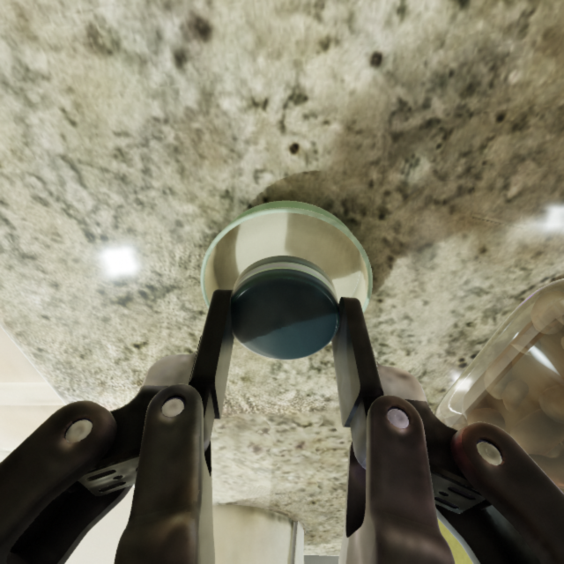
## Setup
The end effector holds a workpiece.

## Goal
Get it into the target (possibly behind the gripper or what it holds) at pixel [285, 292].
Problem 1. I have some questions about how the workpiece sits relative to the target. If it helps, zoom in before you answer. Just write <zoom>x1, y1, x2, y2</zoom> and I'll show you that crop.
<zoom>120, 70, 450, 400</zoom>
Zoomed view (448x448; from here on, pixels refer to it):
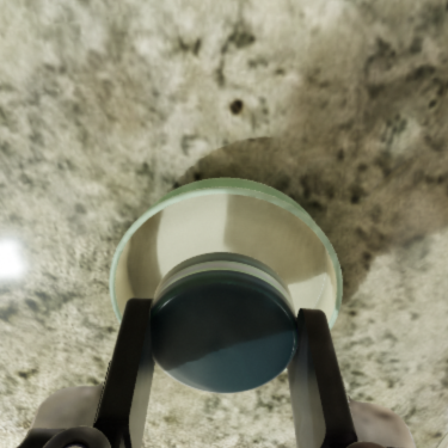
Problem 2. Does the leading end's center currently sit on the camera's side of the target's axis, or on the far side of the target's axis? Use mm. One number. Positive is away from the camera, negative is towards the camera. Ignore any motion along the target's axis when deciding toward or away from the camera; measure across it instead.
-3.5
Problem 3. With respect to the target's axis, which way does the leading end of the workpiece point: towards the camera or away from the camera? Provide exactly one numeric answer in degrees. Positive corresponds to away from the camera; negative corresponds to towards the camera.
-1.3
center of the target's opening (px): [224, 301]
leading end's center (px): [222, 312]
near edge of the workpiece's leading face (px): [226, 250]
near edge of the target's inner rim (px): [231, 194]
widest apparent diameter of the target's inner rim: 223 px
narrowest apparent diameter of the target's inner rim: 185 px
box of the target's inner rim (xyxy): [115, 195, 337, 380]
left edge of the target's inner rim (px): [114, 295]
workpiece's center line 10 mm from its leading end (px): [221, 335]
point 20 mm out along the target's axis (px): [221, 343]
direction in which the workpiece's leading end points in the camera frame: [0.04, -0.56, 0.83]
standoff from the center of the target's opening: 10.5 mm
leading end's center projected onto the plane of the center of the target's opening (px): [224, 292]
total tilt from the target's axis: 1.4°
